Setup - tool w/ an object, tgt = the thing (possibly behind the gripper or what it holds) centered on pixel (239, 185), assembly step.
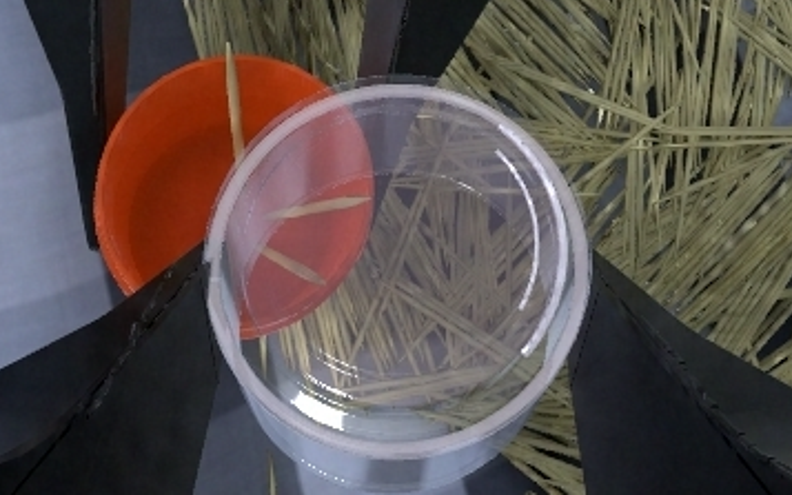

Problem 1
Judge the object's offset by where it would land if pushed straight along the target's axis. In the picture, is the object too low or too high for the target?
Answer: It's too low in the picture.
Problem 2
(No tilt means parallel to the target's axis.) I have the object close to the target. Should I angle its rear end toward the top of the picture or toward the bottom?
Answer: Bottom
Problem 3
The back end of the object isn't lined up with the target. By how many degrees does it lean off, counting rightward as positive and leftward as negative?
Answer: -8°
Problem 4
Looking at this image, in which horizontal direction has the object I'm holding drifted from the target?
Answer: To the right.
